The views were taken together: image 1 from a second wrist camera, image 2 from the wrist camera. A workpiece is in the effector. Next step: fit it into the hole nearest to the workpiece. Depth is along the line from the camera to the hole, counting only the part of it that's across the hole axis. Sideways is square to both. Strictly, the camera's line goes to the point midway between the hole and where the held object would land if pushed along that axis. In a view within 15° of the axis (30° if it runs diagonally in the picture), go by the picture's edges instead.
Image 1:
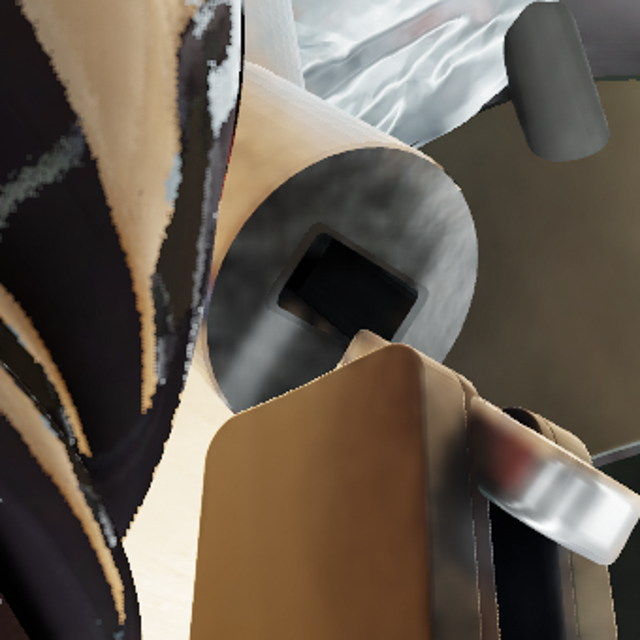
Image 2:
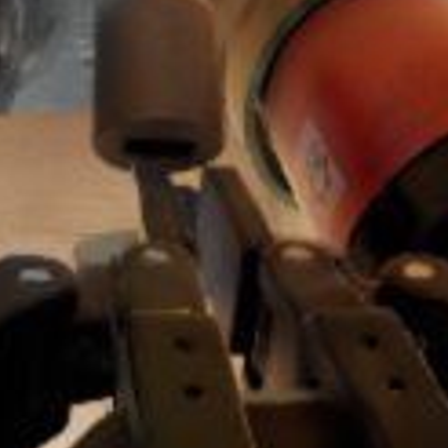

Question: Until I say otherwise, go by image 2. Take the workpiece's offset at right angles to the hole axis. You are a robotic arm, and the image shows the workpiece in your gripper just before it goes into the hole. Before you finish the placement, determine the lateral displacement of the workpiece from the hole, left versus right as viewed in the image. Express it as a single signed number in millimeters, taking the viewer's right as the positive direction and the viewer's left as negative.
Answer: +3.2 mm

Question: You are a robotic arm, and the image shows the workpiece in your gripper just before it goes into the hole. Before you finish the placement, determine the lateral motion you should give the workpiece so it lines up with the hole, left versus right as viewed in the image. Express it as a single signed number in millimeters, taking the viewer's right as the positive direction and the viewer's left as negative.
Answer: -3.2 mm

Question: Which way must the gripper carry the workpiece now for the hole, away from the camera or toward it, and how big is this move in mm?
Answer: Away from the camera, 2.7 mm.

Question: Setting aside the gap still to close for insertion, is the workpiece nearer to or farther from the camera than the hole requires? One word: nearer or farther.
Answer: nearer

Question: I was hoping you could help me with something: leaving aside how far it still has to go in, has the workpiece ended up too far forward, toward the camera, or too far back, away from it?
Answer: forward

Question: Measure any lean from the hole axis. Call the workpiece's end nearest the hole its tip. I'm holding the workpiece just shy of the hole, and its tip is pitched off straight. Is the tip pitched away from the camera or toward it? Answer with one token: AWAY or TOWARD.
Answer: TOWARD

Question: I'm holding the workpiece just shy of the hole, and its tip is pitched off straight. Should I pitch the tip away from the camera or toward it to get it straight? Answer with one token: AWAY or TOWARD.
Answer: AWAY

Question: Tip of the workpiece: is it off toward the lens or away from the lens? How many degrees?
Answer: Toward the lens, 5°
